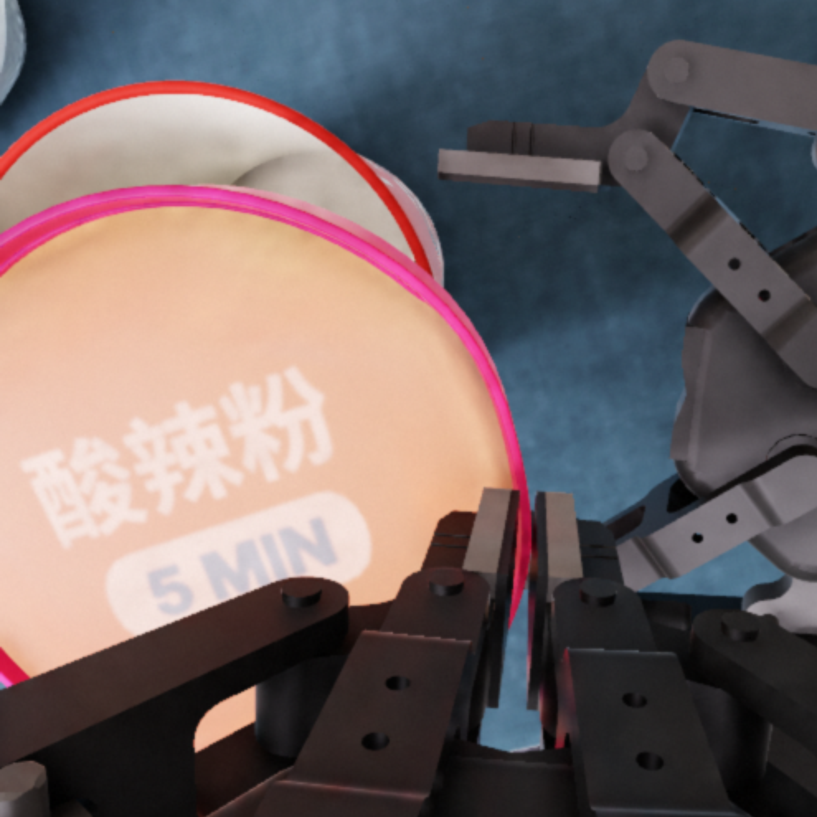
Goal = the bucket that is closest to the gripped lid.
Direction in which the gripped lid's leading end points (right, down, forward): [0.01, -0.24, 0.97]
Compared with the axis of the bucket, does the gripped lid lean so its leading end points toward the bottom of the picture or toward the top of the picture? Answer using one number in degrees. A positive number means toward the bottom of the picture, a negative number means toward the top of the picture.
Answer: 1.5
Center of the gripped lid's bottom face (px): (234, 493)
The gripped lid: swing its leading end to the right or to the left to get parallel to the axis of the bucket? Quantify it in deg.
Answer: Right, 0.4°
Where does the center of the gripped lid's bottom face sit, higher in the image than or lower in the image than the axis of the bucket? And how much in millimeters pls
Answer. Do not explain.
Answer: Lower, 24.9 mm
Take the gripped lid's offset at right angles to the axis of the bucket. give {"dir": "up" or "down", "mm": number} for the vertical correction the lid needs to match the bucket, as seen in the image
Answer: {"dir": "up", "mm": 24.9}
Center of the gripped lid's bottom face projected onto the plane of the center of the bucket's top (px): (268, 456)
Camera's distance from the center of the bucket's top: 20.2 cm
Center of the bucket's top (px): (194, 348)
